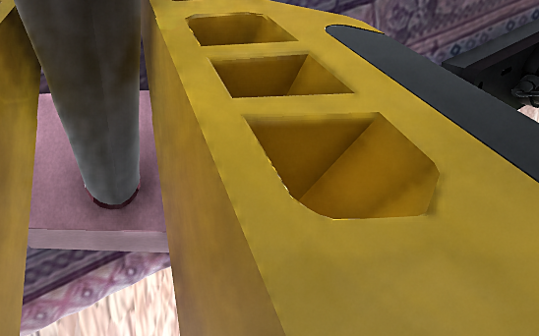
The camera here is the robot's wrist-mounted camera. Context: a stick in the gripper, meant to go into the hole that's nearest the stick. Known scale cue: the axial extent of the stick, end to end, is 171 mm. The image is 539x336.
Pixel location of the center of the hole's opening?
[111, 179]
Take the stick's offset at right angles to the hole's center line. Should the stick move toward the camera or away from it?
away
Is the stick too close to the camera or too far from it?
Too close
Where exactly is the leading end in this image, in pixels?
[111, 175]
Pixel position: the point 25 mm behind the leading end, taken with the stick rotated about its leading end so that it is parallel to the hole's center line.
[104, 147]
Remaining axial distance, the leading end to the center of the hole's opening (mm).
9.3 mm
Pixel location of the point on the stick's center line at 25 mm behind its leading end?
[107, 151]
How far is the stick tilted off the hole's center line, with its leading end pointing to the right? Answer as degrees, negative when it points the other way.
-1
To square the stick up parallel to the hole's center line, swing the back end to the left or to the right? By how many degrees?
1° left
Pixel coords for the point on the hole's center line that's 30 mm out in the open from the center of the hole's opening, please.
[104, 148]
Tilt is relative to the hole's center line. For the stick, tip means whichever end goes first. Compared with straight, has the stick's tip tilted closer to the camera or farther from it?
Farther from the camera.
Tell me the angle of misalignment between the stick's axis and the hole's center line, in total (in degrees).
4
